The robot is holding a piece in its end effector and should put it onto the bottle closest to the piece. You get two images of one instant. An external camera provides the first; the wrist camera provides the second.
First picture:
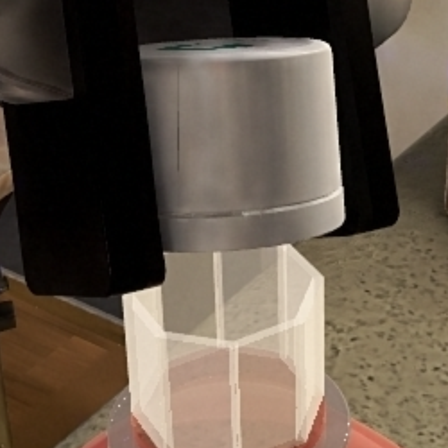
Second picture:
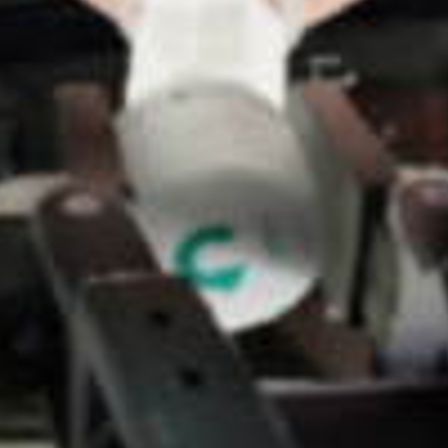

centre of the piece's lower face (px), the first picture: (221, 226)
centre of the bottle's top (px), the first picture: (223, 285)
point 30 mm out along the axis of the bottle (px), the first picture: (218, 83)
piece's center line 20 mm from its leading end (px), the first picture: (212, 70)
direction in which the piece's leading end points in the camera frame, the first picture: [0.05, 0.99, 0.10]
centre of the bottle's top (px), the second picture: (200, 113)
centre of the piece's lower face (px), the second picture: (196, 160)
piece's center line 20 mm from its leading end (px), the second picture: (220, 240)
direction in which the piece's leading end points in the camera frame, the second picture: [-0.03, -0.50, 0.87]
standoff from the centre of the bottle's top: 9.4 mm
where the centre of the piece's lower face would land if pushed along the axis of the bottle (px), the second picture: (199, 114)
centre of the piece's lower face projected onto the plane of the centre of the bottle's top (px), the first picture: (222, 286)

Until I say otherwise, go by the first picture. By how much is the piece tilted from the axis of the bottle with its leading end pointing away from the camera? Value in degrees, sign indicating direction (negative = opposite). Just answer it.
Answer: -22

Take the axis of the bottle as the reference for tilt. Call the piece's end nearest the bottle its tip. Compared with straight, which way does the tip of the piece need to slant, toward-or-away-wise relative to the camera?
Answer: Away from the camera

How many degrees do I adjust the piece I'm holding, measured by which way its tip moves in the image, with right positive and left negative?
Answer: -2°
